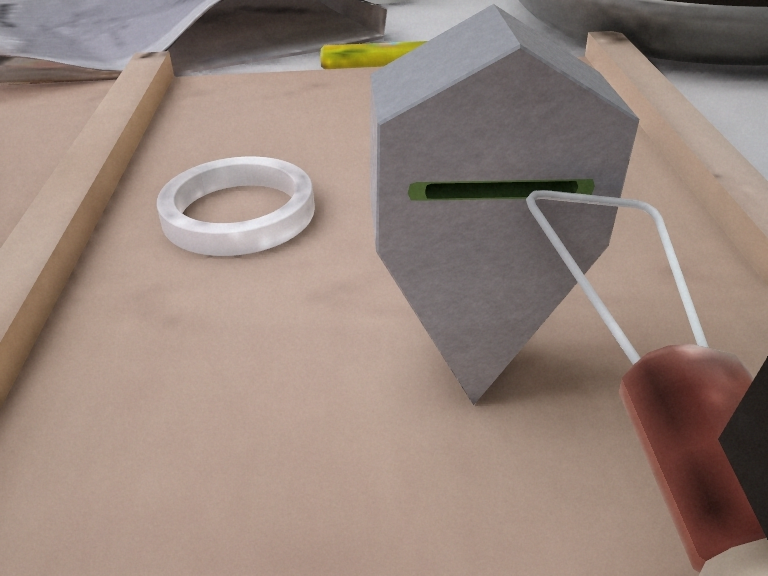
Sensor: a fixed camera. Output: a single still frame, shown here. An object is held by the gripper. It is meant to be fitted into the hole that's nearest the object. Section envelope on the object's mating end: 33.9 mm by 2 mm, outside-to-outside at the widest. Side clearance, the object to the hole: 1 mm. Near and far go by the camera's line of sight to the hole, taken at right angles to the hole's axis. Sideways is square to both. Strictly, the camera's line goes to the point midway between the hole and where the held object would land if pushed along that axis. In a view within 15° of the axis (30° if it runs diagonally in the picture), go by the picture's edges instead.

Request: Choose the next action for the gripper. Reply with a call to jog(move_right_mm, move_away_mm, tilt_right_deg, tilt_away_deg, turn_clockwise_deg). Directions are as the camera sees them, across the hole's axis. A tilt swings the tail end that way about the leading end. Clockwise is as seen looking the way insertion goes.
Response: jog(-16.9, -11.0, 2, -10, -11)
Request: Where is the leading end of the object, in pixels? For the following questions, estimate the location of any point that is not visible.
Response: (589, 196)
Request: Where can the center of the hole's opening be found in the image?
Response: (501, 189)
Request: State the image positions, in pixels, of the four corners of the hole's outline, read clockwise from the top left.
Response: (425, 183), (579, 180), (576, 196), (424, 198)
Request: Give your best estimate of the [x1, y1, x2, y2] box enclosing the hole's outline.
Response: [424, 180, 579, 198]
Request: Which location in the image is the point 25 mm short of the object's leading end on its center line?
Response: (627, 272)
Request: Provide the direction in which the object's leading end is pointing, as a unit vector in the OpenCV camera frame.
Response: [-0.12, -0.72, 0.68]
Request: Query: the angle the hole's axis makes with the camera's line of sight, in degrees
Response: 31.8
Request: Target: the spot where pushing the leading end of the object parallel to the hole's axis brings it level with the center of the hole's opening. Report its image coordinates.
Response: (586, 191)
